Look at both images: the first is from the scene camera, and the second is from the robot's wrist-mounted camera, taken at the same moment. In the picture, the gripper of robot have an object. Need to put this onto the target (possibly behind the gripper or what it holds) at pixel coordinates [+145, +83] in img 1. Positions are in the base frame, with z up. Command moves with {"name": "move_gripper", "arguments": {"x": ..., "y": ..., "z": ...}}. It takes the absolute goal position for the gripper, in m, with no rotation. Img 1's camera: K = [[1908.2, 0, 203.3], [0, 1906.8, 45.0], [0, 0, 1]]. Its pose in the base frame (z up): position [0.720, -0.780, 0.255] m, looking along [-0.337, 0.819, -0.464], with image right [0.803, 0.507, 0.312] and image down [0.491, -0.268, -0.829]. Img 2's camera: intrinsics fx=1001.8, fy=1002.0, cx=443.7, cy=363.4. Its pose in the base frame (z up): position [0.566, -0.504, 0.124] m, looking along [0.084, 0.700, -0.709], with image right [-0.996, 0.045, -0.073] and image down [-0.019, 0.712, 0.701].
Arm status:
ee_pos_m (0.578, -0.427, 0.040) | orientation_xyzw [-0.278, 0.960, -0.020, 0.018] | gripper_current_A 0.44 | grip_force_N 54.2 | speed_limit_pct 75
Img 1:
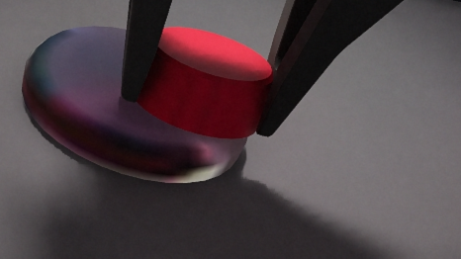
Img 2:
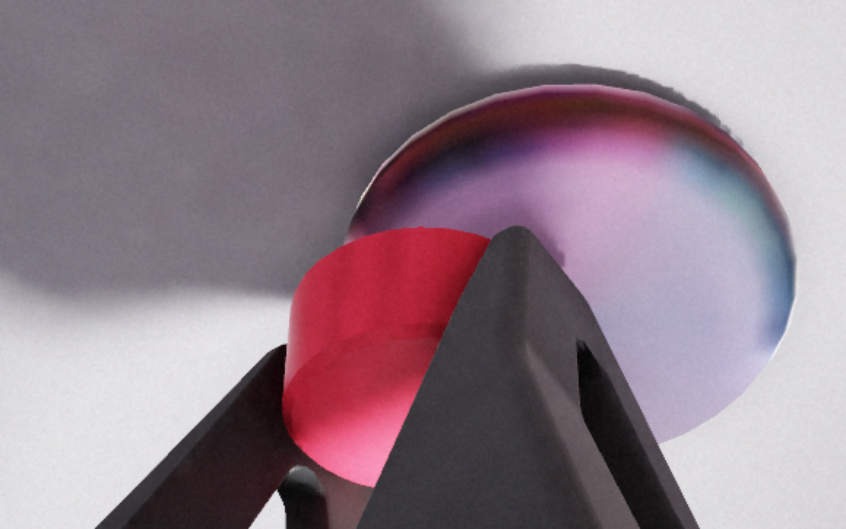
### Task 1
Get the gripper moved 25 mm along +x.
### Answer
{"name": "move_gripper", "arguments": {"x": 0.603, "y": -0.427, "z": 0.040}}
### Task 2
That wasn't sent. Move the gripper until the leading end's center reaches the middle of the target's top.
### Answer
{"name": "move_gripper", "arguments": {"x": 0.562, "y": -0.423, "z": 0.036}}
